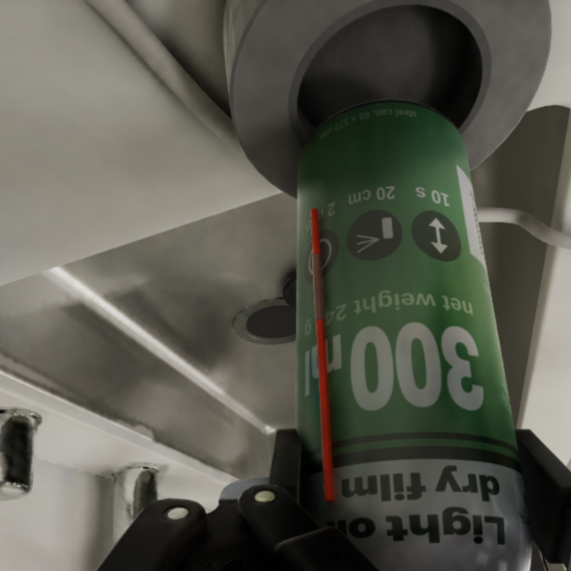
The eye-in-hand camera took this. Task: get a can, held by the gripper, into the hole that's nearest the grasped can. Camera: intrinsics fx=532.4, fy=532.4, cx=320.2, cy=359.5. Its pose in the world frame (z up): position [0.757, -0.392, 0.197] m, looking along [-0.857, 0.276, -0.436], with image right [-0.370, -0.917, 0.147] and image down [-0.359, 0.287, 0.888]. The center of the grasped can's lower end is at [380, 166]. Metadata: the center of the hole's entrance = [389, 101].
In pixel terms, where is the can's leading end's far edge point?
[395, 217]
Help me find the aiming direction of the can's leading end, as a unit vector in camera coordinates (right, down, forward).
[-0.01, -0.90, 0.43]
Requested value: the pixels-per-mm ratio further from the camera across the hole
2.3
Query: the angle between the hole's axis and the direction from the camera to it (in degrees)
41°
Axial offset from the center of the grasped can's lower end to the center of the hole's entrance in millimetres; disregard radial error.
5 mm
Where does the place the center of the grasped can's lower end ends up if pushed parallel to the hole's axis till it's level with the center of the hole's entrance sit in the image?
[377, 157]
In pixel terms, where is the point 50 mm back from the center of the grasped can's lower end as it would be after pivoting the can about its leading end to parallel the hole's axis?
[407, 268]
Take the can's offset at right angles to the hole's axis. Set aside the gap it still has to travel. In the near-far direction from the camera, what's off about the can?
It's too far from the camera.
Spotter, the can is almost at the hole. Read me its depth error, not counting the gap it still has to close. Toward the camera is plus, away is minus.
-24 mm
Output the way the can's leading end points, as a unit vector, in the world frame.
[-0.04, -0.13, -0.99]
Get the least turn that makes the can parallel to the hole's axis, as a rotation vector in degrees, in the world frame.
[7, -2, 0]
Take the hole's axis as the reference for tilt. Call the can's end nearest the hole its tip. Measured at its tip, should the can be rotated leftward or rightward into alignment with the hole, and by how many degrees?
Leftward, 8°
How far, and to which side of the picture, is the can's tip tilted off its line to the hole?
8° to the right
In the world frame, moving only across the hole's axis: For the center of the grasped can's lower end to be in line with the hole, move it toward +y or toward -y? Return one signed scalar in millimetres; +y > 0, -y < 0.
-11
